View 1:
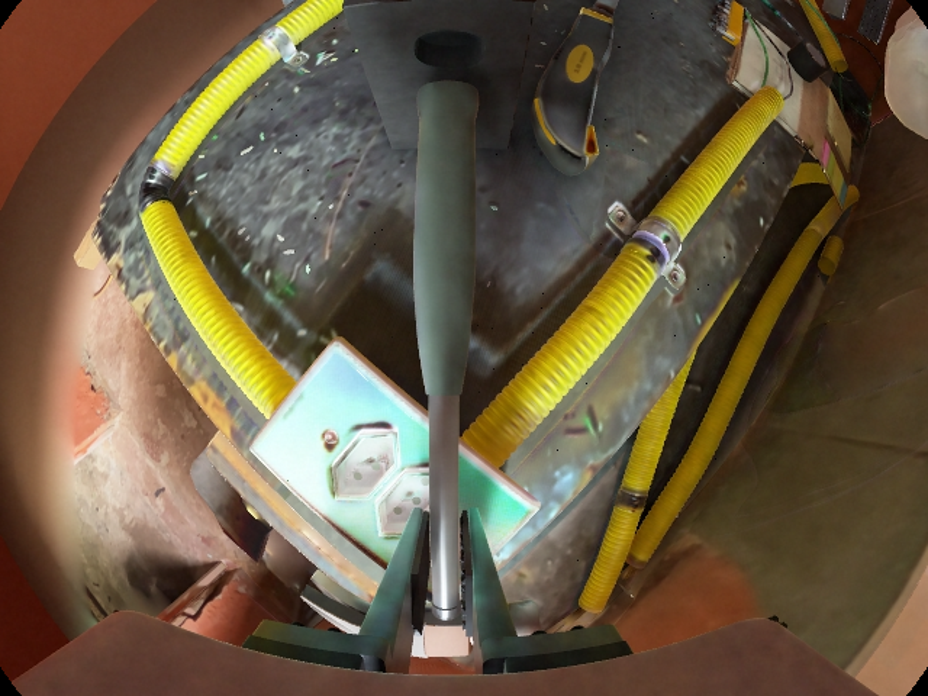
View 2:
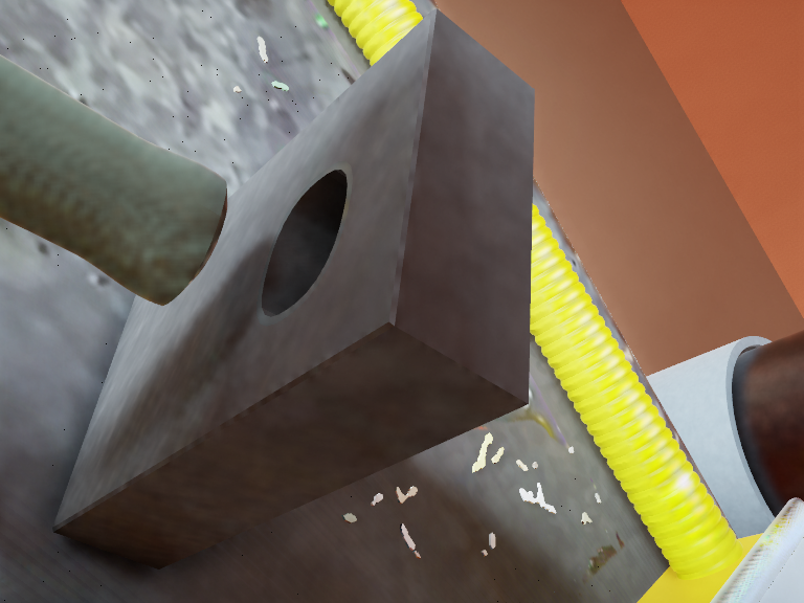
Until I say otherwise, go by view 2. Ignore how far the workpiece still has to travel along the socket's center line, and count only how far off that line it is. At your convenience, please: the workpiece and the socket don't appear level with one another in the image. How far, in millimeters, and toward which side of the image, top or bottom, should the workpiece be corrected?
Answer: Toward the top, 9.8 mm
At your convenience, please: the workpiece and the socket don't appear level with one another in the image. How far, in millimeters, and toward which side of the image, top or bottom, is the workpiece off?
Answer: Toward the bottom, 9.8 mm
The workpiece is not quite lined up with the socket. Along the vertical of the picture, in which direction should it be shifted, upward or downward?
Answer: Upward
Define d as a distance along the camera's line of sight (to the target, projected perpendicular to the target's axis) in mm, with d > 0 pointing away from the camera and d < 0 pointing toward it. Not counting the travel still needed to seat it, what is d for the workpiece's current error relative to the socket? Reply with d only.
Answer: 12.0
